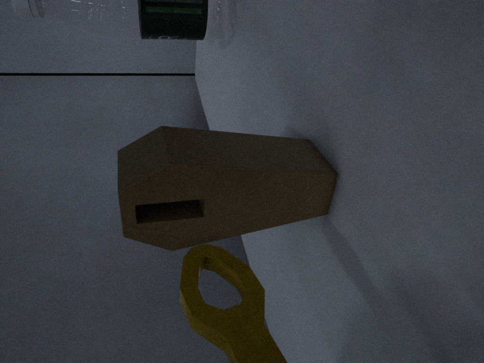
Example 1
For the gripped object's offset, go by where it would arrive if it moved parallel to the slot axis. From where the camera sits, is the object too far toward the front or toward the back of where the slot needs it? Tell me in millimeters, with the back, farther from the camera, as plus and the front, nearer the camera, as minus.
+2.0 mm

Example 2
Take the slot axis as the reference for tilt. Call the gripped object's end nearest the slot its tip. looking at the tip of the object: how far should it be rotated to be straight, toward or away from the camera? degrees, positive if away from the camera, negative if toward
+5°

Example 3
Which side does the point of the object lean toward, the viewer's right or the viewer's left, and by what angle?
The viewer's left, 12°

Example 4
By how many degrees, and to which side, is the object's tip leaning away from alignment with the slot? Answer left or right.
12 degrees, left

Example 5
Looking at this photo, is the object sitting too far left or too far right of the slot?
It's sitting too far right.
